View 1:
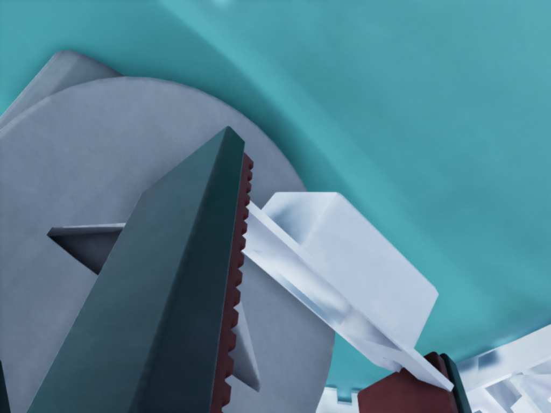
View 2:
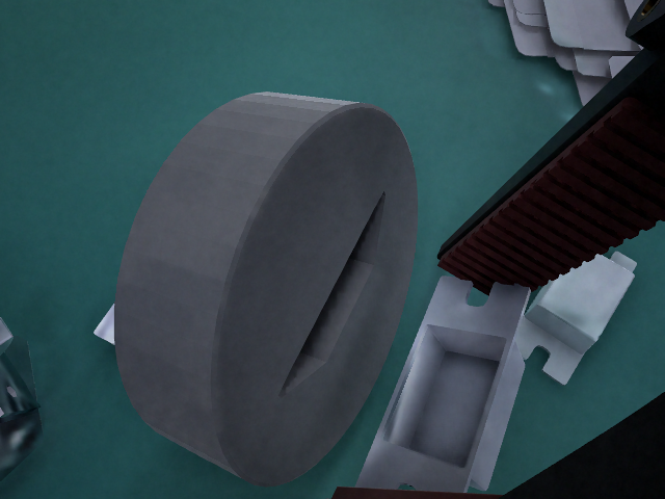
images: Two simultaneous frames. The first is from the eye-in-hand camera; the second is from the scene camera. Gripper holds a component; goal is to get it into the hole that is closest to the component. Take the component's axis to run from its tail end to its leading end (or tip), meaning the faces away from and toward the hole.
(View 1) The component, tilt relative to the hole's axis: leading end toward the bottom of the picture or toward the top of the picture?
up

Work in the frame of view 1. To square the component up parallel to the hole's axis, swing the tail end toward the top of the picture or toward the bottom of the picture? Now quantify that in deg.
up, 8.4°

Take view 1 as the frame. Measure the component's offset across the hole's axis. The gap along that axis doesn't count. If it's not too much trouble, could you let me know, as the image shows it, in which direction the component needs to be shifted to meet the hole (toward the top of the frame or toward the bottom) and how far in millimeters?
Toward the bottom of the frame, 1.7 mm

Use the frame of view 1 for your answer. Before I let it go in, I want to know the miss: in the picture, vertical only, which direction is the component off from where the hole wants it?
Up

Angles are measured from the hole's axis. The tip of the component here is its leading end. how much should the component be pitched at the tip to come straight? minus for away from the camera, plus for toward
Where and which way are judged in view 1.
+8.9°

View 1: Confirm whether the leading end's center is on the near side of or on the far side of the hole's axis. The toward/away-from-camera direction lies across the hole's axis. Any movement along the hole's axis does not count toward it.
far side

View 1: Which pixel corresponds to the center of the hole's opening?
(178, 292)

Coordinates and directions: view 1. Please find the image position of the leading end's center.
(303, 264)

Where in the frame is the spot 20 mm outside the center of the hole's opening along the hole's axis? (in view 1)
(231, 284)

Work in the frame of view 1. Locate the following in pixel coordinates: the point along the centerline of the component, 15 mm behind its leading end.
(346, 268)

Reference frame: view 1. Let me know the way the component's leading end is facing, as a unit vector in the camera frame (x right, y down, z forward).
[-0.53, 0.02, 0.85]

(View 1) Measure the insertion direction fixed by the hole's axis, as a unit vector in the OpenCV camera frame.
[-0.64, 0.18, 0.75]

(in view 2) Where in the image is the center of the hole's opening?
(343, 298)

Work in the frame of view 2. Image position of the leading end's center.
(409, 388)

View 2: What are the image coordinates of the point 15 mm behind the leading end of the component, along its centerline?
(463, 404)

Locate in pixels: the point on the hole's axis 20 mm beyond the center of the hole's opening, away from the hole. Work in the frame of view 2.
(413, 319)

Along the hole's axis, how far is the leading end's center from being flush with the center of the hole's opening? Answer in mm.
21.5 mm

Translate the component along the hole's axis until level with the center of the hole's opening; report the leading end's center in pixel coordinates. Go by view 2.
(337, 361)

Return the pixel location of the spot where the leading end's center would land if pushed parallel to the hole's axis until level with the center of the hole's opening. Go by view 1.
(243, 274)

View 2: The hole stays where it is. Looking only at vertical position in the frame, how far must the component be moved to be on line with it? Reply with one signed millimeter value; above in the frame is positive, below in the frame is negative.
+16.6 mm

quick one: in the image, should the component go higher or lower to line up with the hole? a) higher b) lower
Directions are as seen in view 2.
a

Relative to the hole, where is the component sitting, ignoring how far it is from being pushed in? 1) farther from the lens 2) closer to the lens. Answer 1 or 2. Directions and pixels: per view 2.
1

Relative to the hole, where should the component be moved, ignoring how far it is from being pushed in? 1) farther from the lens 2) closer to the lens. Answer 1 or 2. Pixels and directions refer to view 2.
2
